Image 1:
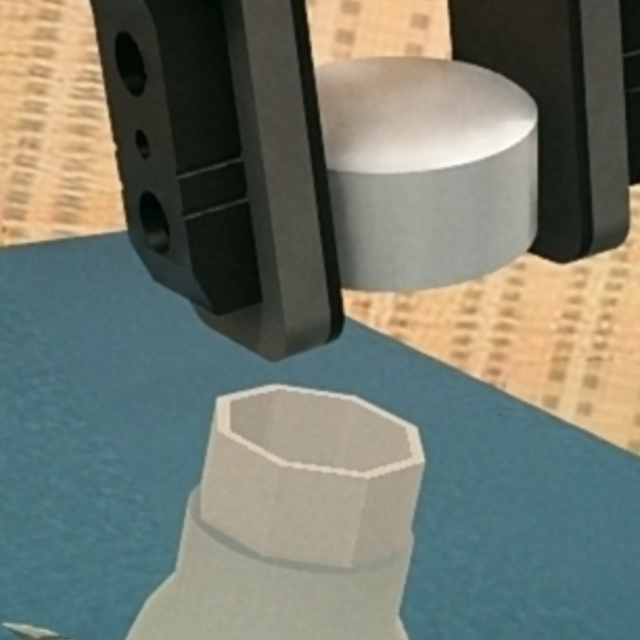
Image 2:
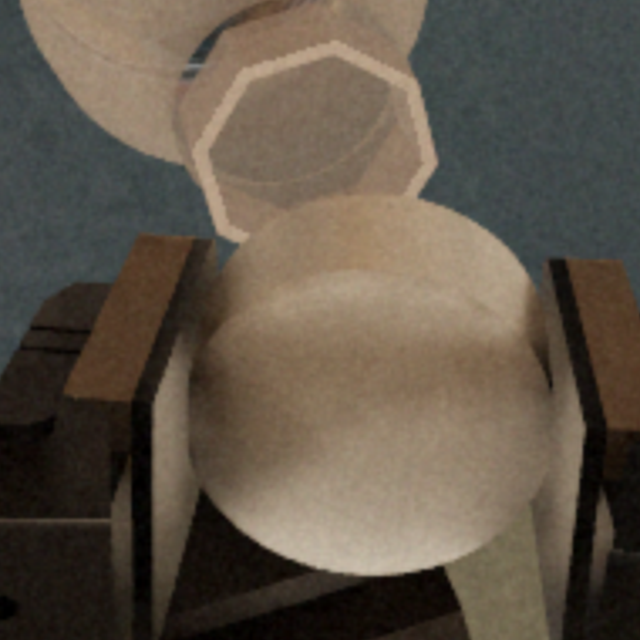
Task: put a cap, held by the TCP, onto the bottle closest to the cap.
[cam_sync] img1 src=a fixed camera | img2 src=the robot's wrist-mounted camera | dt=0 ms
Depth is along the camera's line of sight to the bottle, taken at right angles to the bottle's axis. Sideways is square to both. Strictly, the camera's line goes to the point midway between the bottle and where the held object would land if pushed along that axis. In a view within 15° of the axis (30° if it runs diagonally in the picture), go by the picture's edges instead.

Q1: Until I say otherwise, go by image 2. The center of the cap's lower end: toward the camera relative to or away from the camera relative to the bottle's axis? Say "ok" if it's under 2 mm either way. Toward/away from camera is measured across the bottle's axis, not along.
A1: Away
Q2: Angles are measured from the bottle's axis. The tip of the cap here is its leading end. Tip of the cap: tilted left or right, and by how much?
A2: Right by 14°
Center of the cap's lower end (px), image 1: (393, 226)
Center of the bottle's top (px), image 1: (319, 429)
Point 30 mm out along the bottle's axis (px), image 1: (370, 175)
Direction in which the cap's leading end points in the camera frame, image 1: [0.02, 0.91, 0.42]
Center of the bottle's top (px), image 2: (317, 158)
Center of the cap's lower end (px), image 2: (374, 347)
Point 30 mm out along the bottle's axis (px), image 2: (389, 307)
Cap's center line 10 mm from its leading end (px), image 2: (370, 410)
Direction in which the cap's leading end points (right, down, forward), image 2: [0.05, -0.35, 0.93]
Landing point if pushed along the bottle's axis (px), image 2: (313, 213)
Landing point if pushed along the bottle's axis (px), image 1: (347, 452)
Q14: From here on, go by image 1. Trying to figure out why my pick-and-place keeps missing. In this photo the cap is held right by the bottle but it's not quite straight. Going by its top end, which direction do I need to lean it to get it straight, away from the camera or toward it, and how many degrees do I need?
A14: Away from the camera, 10°
